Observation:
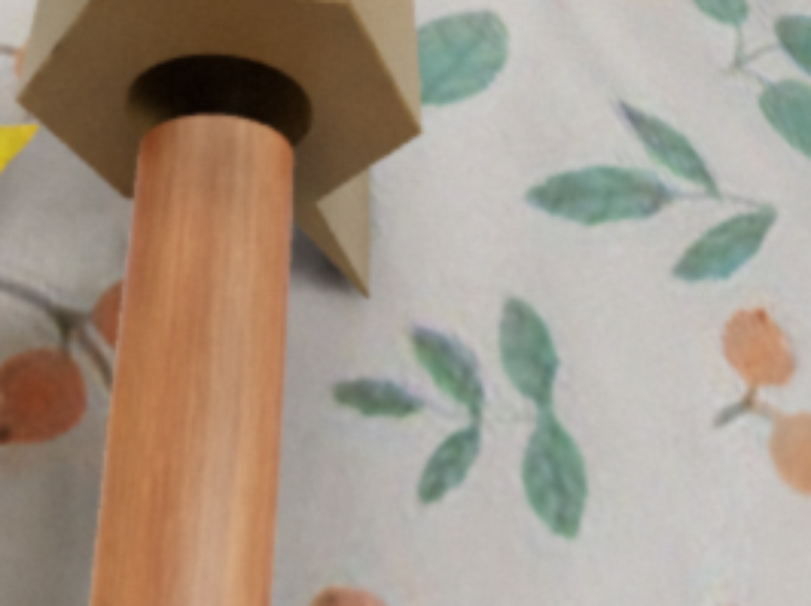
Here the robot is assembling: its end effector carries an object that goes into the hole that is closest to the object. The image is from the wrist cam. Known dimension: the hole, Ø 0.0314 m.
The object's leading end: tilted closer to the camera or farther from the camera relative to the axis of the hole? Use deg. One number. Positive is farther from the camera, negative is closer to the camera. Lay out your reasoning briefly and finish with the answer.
If it were straight, the object would be seen about 55° from end-on
It's seen about 61° from end-on
Its tail end leans 61 - 55 = 6° farther from the camera, so its leading end points closer to the camera
So: -6
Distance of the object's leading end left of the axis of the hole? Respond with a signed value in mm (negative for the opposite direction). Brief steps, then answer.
Leading end at [217, 152], hole at [218, 113]
Gap along the axis ≈ 4.3 mm
Pushed straight in, it lands at [218, 132]
Its miss has a component of 1.5 px right
Scale that way ≈ 5.92 px/mm
Offset = 1.5 / 5.92 = 0.3 mm
So: -0.3
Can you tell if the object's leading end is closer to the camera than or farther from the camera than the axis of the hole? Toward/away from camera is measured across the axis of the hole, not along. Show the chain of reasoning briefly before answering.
Leading end at [217, 152], hole at [218, 113]
Gap along the axis ≈ 4.3 mm
Pushed straight in, it lands at [218, 132]
Its miss has a component of 18.7 px farther from the camera
Scale that way ≈ 3.48 px/mm
Offset = 18.7 / 3.48 = 5.4 mm
So: farther
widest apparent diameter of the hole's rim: 189 px
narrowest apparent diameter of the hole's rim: 111 px
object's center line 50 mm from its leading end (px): [196, 438]
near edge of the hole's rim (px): [223, 52]
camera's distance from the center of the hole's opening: 16.3 cm
